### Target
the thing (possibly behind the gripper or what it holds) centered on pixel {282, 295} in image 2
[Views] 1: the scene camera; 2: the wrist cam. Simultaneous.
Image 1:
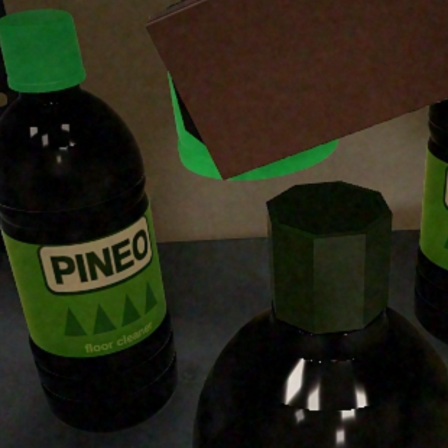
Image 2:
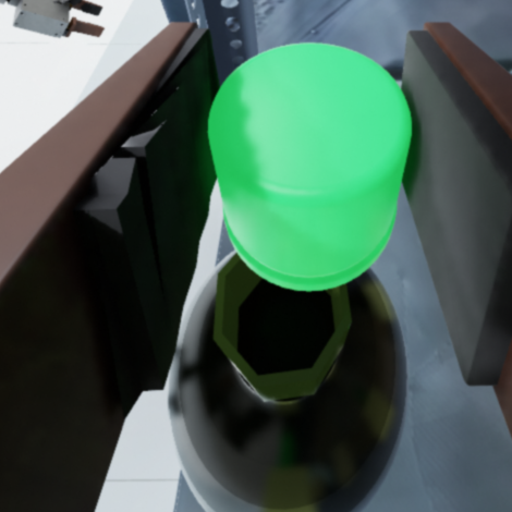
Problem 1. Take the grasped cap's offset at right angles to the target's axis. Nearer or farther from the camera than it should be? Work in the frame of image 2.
farther

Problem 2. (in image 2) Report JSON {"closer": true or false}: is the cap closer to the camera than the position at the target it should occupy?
{"closer": false}

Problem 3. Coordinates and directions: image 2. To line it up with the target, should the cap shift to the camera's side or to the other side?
the camera's side

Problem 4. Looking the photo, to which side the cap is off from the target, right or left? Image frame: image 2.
Right

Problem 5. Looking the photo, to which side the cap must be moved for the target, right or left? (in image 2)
Left

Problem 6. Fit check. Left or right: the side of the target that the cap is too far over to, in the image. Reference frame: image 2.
Right

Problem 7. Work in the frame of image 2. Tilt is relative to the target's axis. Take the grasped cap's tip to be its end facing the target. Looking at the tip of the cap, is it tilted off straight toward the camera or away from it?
Toward

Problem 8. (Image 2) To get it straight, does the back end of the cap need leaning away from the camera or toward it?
Toward the camera
